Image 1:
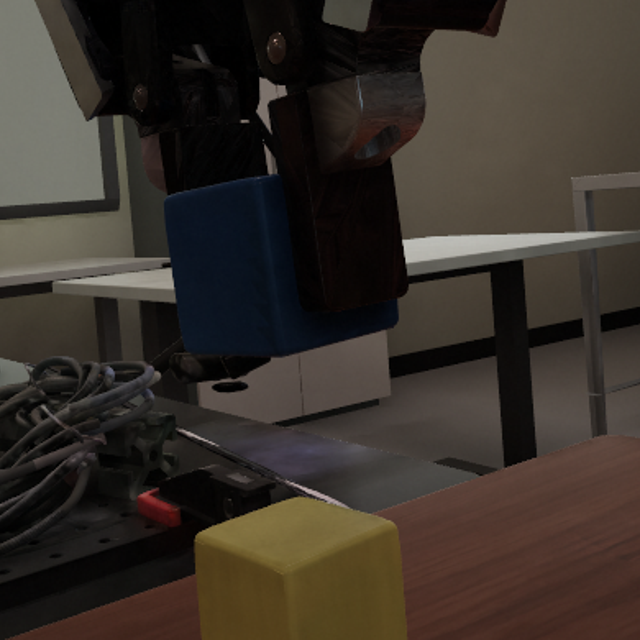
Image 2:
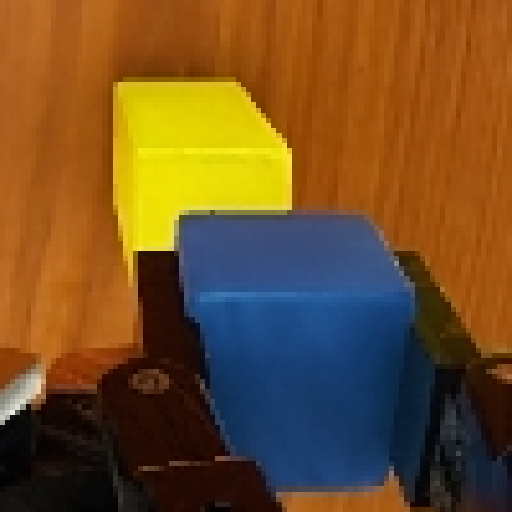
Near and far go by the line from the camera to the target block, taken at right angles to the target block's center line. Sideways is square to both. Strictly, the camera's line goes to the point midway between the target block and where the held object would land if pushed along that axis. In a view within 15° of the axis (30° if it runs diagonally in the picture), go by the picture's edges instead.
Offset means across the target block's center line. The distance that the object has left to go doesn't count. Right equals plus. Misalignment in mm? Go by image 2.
3 mm
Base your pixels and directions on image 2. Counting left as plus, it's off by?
-3 mm
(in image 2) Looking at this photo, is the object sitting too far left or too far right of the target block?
It's sitting too far right.
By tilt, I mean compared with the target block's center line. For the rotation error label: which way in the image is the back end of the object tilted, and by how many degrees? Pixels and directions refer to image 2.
Left, 3.7°
